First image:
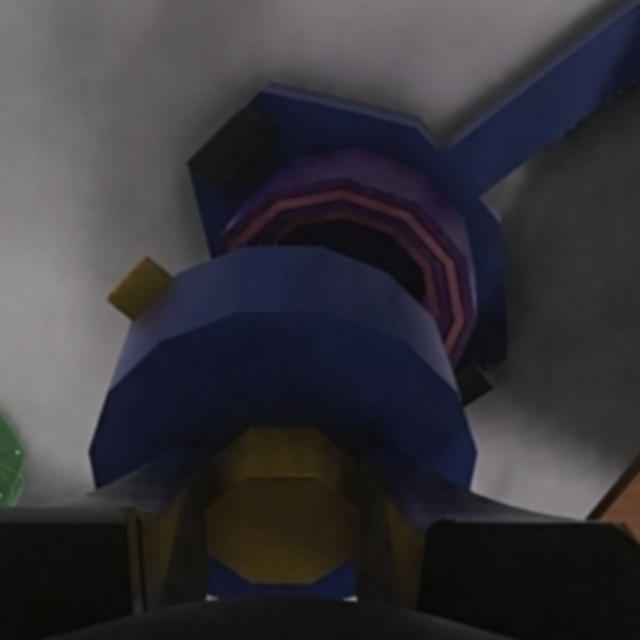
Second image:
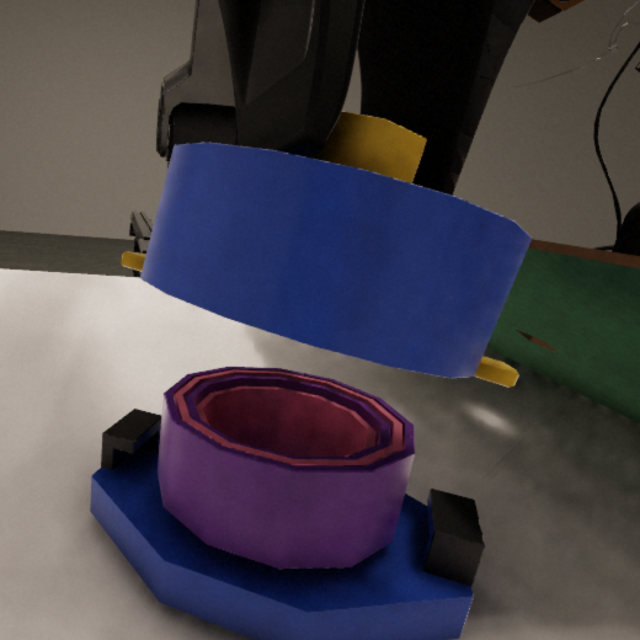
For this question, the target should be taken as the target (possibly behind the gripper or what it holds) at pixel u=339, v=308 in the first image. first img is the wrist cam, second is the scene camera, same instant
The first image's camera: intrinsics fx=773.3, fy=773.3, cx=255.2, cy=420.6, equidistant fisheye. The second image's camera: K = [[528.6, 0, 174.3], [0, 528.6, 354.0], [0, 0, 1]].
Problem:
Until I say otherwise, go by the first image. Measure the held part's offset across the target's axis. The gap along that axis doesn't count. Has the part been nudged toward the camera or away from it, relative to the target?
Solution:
Away from it
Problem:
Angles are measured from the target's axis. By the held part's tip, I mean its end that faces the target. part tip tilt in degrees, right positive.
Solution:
-11
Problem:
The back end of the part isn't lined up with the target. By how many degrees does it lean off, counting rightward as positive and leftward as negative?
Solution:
+11°
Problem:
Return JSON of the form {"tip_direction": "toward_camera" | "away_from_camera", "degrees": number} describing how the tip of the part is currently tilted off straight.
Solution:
{"tip_direction": "away_from_camera", "degrees": 3}
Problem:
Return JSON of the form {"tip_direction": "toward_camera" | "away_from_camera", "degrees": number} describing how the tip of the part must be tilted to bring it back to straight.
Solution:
{"tip_direction": "toward_camera", "degrees": 3}
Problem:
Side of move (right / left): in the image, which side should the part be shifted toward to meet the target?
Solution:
Right
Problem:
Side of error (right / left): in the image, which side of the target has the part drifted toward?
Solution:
Left
